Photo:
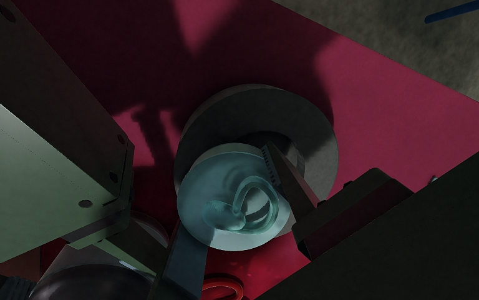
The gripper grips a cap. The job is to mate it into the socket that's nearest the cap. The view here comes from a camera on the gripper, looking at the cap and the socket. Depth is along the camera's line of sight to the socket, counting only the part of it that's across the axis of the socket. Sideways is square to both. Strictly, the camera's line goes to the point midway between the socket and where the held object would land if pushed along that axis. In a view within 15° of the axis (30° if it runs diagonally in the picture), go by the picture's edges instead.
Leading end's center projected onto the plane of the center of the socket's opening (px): (233, 182)
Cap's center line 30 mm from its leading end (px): (234, 214)
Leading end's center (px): (234, 187)
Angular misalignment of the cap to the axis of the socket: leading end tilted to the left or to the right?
Right
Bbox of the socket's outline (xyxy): [213, 130, 304, 214]
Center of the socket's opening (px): (260, 175)
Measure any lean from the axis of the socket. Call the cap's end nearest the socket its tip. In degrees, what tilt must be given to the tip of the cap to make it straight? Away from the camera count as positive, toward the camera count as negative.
-3°
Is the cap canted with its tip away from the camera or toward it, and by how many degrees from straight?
Tip away from the camera, 3°
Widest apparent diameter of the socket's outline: 94 px
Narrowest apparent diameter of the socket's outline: 81 px
